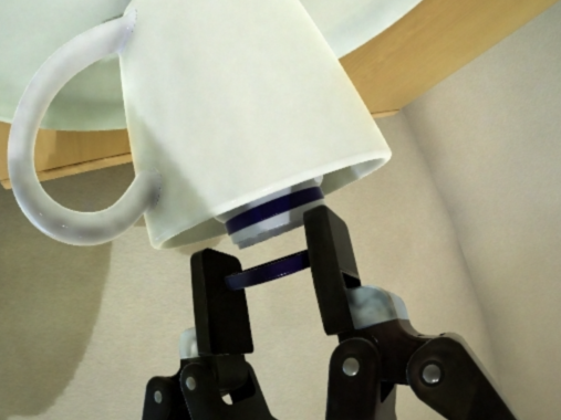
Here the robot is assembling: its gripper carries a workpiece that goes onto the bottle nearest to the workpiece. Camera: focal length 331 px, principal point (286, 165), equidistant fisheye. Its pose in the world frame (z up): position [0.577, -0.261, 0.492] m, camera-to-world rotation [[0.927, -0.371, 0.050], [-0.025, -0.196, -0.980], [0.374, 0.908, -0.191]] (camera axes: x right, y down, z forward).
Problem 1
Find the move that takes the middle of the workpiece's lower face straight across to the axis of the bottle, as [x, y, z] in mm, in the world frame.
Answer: [4.4, -9.9, 0.0]
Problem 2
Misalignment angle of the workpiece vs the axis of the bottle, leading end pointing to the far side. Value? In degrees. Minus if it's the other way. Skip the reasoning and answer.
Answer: 2.1
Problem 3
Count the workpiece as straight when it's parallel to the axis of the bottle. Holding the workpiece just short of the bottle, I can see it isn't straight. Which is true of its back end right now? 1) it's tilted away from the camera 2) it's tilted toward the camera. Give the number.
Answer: 2
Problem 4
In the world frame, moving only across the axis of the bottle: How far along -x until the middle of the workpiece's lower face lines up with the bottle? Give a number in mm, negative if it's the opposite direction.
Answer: -4.4
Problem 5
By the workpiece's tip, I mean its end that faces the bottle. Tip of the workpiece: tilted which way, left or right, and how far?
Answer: 3.1° to the right
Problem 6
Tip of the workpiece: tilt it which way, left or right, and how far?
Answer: 3.1° to the left
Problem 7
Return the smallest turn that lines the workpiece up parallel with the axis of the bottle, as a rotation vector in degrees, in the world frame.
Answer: [2, 3, 0]
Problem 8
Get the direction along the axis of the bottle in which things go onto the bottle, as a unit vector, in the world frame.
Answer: [0.00, 0.00, -1.00]
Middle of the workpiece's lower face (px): (278, 259)
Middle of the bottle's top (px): (283, 233)
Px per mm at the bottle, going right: 2.7
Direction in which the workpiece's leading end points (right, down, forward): [-0.32, -0.92, 0.23]
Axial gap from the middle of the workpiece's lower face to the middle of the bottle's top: 7.9 mm
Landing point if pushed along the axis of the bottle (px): (270, 238)
